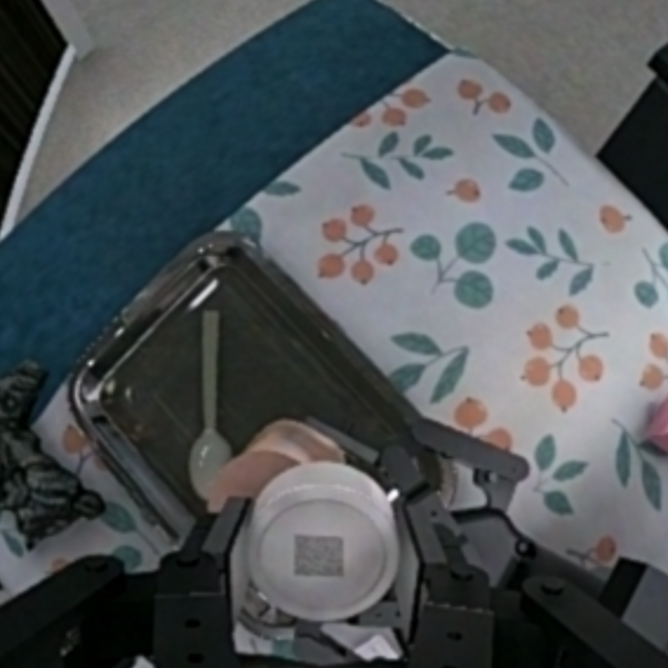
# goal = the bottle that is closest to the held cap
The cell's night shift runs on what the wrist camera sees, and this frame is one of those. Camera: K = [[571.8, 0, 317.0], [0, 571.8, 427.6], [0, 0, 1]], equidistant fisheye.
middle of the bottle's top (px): (263, 508)
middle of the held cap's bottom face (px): (322, 529)
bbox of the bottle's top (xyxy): [208, 450, 321, 564]
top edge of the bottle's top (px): (263, 449)
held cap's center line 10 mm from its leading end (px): (322, 545)
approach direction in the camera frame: [0.04, 0.09, 1.00]
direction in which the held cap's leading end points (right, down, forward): [0.02, -0.26, 0.96]
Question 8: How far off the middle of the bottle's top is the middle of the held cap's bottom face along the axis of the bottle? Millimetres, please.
Can't tell exactly when looking along the axis: about 15 to 34 mm. A look from the side would settle it.
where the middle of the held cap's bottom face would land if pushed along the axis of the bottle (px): (324, 524)
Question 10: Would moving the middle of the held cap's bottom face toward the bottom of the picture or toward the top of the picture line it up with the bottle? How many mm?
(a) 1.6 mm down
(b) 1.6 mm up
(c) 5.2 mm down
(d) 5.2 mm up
d
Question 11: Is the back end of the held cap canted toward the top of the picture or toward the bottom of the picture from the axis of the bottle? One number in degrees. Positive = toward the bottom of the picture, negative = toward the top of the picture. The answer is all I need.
20
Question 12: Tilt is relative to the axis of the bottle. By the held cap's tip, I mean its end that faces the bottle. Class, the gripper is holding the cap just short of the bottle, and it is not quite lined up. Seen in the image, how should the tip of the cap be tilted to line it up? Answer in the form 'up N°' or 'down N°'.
down 20°
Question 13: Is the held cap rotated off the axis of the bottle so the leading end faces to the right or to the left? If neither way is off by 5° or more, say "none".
none
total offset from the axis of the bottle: 20.0 mm
